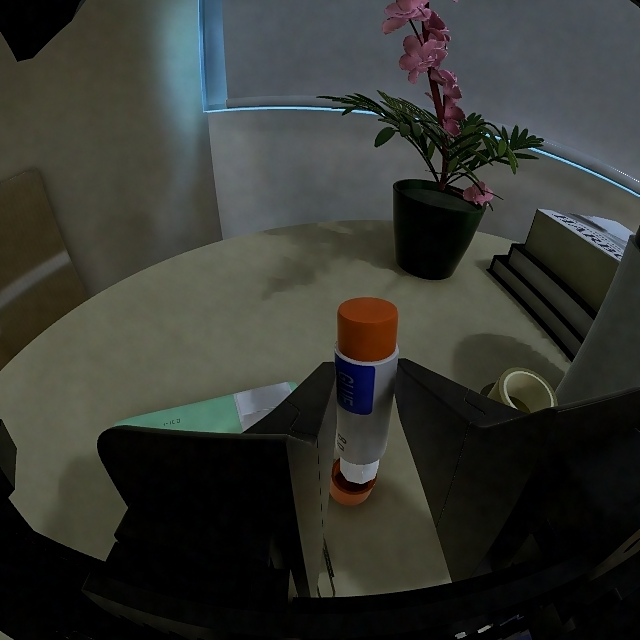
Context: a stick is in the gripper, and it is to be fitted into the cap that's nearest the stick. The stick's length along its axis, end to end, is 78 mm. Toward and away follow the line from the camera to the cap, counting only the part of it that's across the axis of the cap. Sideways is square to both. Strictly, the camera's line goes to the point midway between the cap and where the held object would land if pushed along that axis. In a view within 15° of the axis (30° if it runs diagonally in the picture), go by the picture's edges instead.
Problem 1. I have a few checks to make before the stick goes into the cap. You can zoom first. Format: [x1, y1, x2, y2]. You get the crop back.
[280, 370, 430, 520]
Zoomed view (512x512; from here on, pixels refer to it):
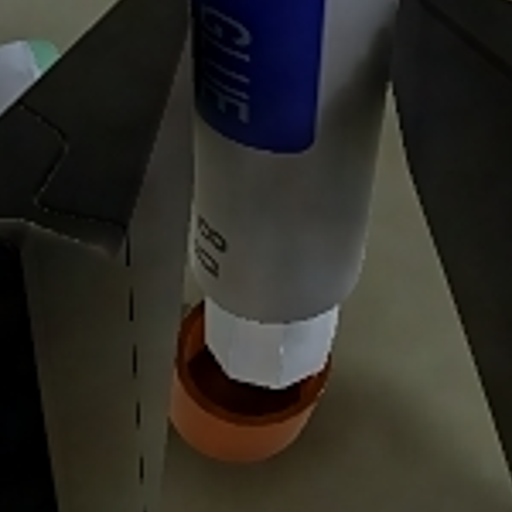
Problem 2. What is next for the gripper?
Swing the stick's top 9° right and 11° to the near side, pivoting on its lower end. Shift the stick 1.5 mm left. Then guide it straight in.
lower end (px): (270, 336)
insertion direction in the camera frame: [-0.03, 0.76, 0.65]
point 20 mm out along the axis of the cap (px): (273, 293)
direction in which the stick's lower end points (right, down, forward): [0.04, 0.89, 0.46]
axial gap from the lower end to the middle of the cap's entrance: 6.4 mm
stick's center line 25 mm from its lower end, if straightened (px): (301, 251)
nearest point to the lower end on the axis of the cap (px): (259, 336)
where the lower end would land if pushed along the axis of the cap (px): (264, 354)
